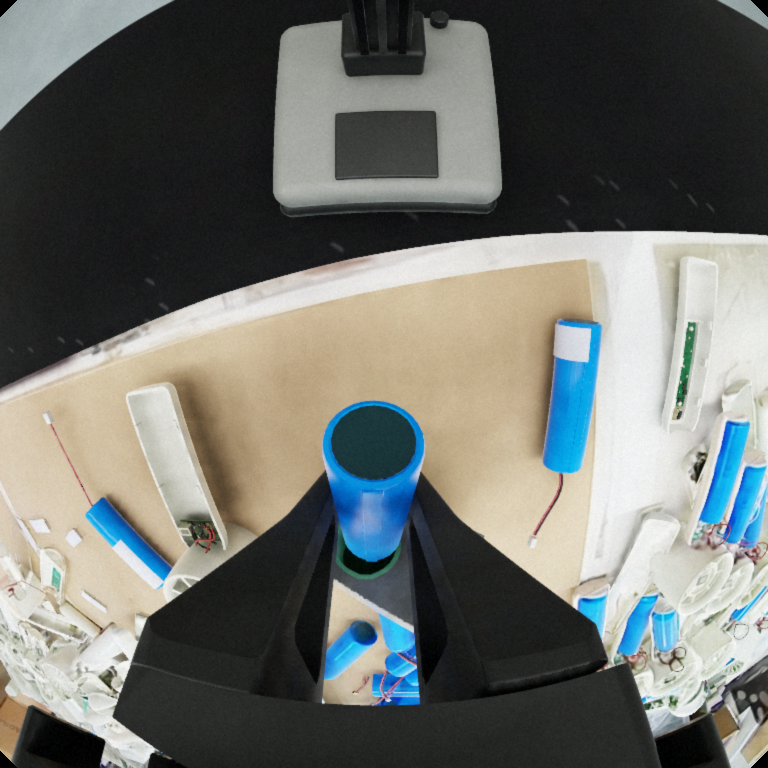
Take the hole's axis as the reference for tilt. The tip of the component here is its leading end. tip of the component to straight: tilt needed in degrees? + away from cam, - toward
-3°

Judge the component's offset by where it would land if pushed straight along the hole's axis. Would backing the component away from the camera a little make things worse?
Yes

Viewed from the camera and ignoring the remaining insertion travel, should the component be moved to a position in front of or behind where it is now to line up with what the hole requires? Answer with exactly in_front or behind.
in_front

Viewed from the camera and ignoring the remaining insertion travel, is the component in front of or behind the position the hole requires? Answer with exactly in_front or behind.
behind

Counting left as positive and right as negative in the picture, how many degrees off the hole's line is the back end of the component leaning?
-3°

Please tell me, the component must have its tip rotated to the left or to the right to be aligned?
To the right.

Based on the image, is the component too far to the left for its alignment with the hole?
No

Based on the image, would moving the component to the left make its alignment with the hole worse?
No
